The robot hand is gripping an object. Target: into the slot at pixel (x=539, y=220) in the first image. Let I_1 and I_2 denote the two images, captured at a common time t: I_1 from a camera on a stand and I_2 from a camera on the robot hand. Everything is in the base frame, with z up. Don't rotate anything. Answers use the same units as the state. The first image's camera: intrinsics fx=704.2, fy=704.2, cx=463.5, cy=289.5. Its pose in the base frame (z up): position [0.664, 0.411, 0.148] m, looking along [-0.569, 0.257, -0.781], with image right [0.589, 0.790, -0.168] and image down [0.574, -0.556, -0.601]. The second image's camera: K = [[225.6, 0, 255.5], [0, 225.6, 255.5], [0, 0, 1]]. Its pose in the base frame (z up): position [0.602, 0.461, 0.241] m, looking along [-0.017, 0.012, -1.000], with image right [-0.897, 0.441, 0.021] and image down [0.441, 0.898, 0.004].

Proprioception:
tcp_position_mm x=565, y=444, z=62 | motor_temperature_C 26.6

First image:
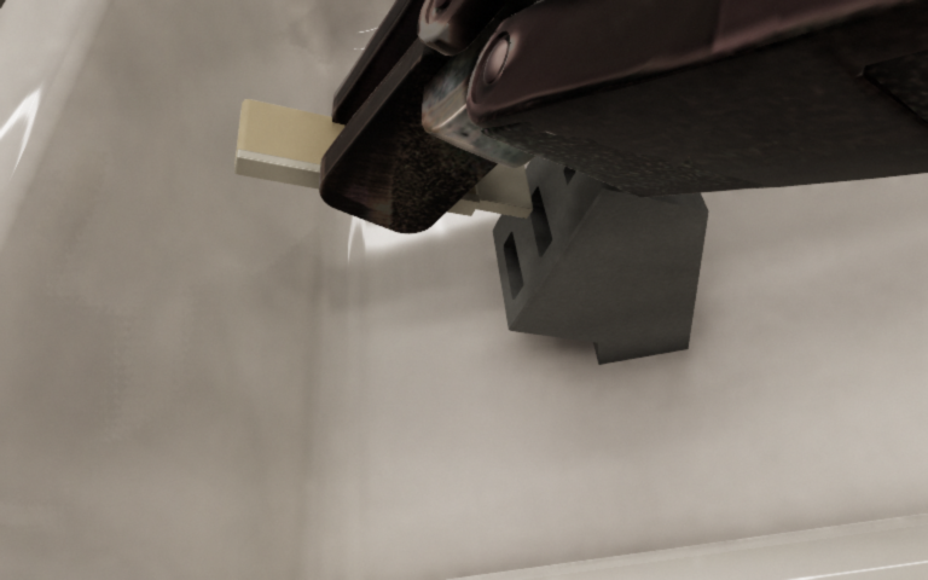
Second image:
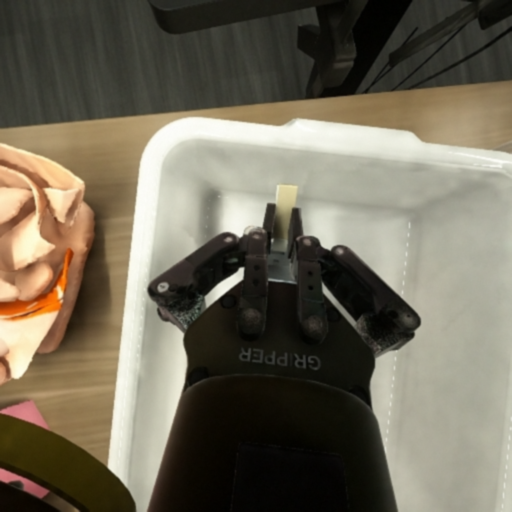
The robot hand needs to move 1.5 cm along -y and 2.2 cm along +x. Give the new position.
x=587, y=429, z=62
